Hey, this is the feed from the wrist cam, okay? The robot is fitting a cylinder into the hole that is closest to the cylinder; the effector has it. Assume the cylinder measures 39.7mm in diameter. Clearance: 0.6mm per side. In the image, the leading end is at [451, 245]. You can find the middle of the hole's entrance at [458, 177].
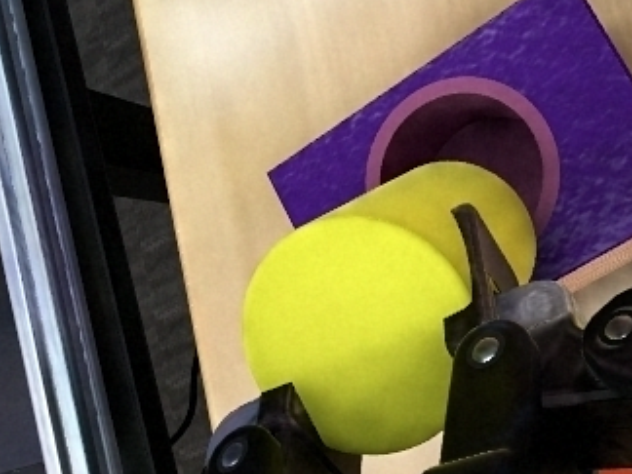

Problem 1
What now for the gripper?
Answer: Tilt the cylinder's rear end 11.7° up in the image and 9.3° away from the camera, pivoting on its leading end. Shift the cylinder 15.9 mm up in the image and 4.3 mm away from the camera. Then push it straight in.
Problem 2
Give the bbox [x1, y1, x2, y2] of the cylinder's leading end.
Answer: [370, 160, 536, 326]
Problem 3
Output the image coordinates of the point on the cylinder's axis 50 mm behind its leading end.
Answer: [397, 298]
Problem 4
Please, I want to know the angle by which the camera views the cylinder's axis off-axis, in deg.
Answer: 16.1°
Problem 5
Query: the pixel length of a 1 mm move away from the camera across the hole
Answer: 3.9
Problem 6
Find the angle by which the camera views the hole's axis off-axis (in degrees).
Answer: 18.4°
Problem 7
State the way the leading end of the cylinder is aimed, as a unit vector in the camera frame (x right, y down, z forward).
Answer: [0.27, -0.23, 0.93]
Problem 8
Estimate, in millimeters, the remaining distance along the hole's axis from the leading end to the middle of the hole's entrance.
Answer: 6.2 mm
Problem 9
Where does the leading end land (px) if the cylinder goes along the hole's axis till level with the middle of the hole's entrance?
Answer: [459, 246]
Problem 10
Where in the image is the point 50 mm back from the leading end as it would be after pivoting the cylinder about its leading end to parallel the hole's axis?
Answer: [368, 234]
